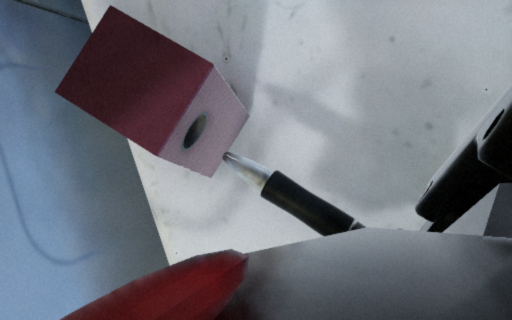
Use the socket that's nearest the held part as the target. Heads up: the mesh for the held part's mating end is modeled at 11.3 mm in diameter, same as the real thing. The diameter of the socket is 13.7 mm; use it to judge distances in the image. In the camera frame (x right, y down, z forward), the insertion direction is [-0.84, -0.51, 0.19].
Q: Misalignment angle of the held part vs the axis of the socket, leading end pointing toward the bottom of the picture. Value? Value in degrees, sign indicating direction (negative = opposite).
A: 0

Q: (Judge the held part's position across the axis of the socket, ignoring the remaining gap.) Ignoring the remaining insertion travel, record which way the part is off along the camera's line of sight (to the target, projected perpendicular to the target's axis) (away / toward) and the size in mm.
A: Away, 8.0 mm

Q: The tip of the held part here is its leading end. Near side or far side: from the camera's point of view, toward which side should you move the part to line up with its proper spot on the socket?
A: Near side
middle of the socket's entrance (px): (195, 131)
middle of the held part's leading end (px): (224, 154)
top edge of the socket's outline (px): (205, 115)
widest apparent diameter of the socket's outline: 39 px
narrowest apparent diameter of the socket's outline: 13 px
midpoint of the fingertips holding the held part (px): (408, 266)
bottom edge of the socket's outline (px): (184, 148)
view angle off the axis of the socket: 71 deg
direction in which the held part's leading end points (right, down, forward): [-0.84, -0.52, 0.18]
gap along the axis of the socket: 11.3 mm
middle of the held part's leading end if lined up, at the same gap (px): (221, 147)
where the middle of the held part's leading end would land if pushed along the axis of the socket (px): (198, 139)
